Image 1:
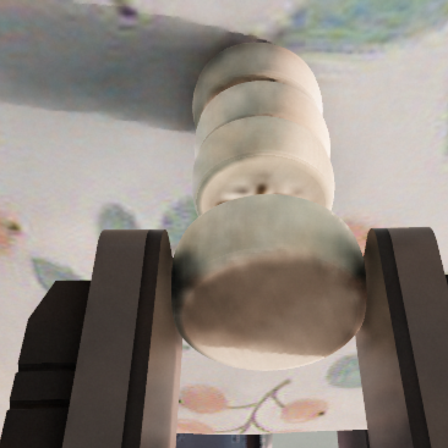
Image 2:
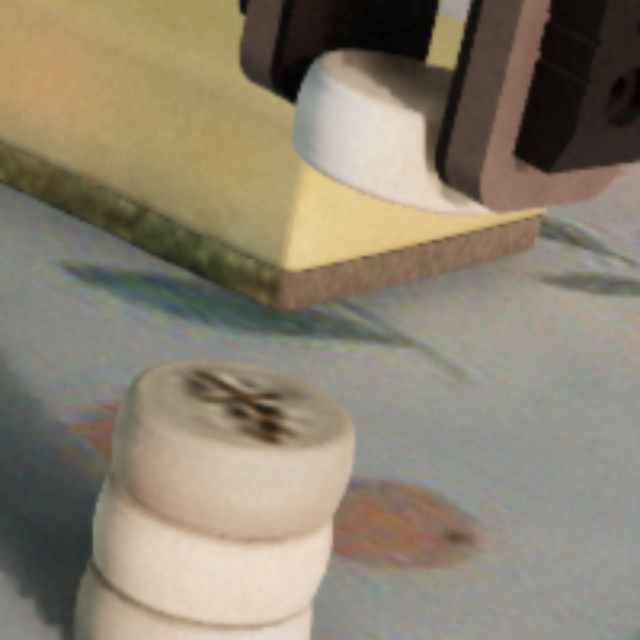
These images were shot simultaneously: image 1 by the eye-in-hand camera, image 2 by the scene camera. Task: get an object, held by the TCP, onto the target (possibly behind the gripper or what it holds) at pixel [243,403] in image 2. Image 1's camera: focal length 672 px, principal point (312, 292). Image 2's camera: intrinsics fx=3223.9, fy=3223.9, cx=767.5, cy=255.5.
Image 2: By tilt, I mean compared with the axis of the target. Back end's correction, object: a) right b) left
b
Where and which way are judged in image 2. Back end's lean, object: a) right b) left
a
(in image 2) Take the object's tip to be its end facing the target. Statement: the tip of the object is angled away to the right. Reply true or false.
false
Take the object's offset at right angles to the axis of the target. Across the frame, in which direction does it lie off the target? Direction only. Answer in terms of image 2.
right
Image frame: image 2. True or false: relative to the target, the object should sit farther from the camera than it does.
False
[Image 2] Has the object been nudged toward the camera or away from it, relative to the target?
Away from it
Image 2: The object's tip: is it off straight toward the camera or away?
Toward, by 3.1°.
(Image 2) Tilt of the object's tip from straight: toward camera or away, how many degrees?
Toward, 3.1°
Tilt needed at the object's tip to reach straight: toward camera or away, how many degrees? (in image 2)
Away, 3.1°
